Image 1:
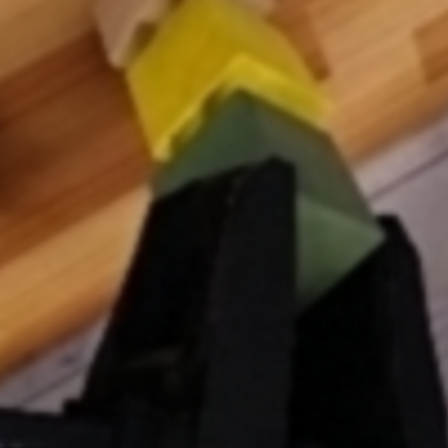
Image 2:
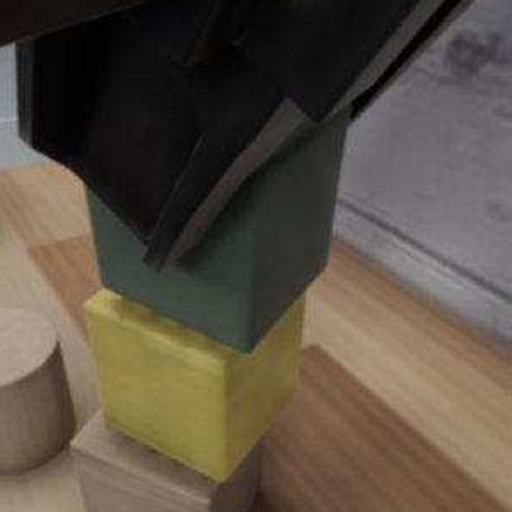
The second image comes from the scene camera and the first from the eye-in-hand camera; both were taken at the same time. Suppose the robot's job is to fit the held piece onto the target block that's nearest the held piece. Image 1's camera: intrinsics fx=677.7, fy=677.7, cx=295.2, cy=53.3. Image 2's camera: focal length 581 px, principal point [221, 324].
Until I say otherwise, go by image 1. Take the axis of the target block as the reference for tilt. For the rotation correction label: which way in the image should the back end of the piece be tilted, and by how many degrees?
Right, 5°

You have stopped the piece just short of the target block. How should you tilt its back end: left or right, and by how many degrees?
Right, 5°

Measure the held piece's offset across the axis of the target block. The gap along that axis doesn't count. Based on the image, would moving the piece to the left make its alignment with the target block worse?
Yes

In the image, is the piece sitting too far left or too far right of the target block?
Left

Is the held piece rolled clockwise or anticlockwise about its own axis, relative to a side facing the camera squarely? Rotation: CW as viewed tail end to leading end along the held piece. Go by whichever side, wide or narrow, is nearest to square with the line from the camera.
anticlockwise

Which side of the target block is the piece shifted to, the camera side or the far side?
The far side, 2 mm.

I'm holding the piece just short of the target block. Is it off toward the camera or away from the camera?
It's off away from the camera.
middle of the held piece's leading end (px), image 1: [241, 157]
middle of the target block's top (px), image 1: [247, 131]
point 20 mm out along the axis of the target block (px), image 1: [284, 201]
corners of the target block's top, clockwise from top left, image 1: [240, 53], [335, 105], [252, 197], [150, 161]
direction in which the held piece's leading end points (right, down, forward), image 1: [-0.31, -0.58, 0.76]
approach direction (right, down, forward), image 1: [-0.39, -0.55, 0.74]
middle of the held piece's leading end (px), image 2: [217, 274]
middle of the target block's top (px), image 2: [198, 287]
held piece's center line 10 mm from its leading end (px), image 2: [218, 221]
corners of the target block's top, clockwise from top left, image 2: [79, 301], [180, 232], [310, 273], [223, 362]
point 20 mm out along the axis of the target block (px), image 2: [194, 174]
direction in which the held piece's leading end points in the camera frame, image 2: [-0.02, 0.75, 0.67]
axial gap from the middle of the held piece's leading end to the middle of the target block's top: 0.4 cm
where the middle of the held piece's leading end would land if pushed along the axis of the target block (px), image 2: [217, 293]
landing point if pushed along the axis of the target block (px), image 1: [235, 145]

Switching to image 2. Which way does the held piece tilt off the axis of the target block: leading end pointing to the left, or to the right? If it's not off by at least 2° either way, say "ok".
ok

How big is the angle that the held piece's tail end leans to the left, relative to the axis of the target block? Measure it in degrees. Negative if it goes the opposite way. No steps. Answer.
-1
